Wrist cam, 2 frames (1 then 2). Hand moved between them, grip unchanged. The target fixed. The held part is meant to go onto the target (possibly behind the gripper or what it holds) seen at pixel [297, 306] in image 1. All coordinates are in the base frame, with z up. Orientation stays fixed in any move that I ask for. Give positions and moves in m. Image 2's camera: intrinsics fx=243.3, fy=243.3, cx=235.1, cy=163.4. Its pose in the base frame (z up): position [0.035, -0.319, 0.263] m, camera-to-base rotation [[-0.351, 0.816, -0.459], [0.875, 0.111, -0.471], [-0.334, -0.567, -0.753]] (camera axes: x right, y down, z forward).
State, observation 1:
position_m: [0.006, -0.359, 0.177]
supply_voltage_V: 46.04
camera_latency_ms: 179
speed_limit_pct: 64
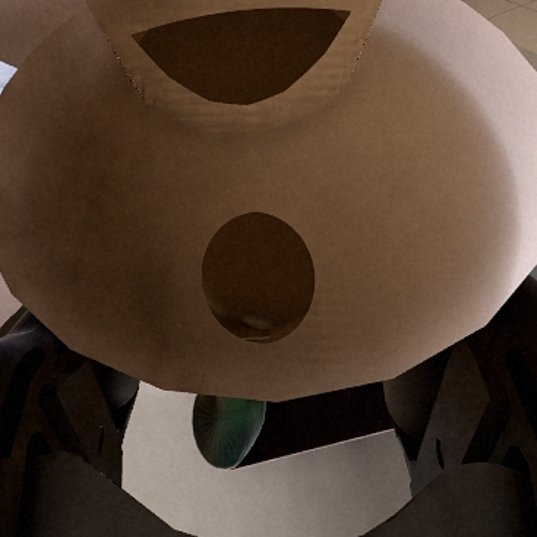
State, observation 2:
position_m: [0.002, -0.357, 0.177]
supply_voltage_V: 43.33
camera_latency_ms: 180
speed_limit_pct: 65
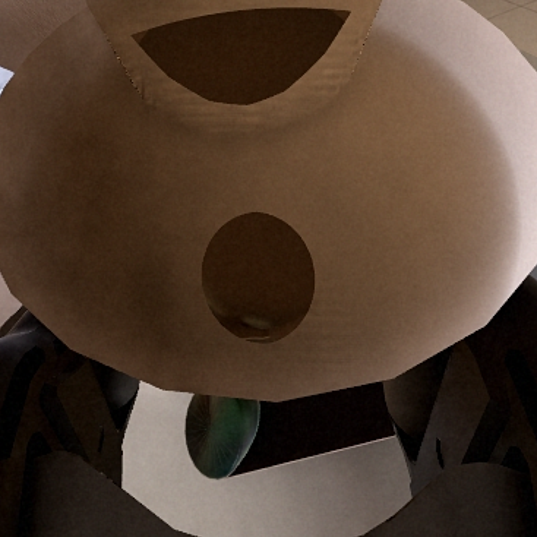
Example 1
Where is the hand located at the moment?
[0.002, -0.357, 0.177]
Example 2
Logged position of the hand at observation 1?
[0.006, -0.359, 0.177]
